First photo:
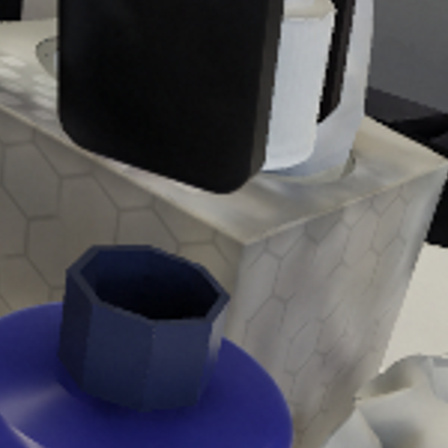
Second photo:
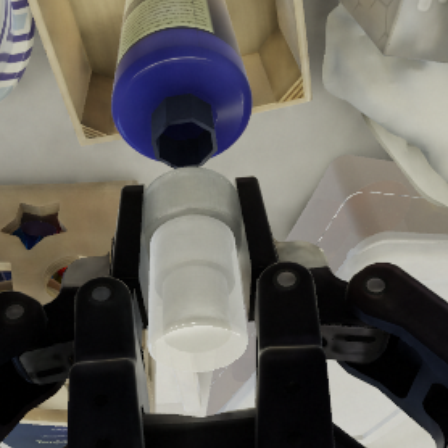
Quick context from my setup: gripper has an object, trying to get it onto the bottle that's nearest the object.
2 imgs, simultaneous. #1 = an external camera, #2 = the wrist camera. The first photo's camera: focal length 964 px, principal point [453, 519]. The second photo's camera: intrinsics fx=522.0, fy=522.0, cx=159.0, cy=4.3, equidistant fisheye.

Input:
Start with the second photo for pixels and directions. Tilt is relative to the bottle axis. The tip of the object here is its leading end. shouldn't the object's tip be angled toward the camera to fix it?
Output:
yes

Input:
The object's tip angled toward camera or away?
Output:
away

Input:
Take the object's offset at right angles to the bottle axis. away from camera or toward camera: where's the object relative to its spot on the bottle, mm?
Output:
away from camera, 3 mm

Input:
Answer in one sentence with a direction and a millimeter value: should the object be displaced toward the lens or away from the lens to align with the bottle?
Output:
It should be displaced 3 mm toward the lens.

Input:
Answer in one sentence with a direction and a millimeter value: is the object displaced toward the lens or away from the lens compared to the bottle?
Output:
It is displaced 3 mm away from the lens.
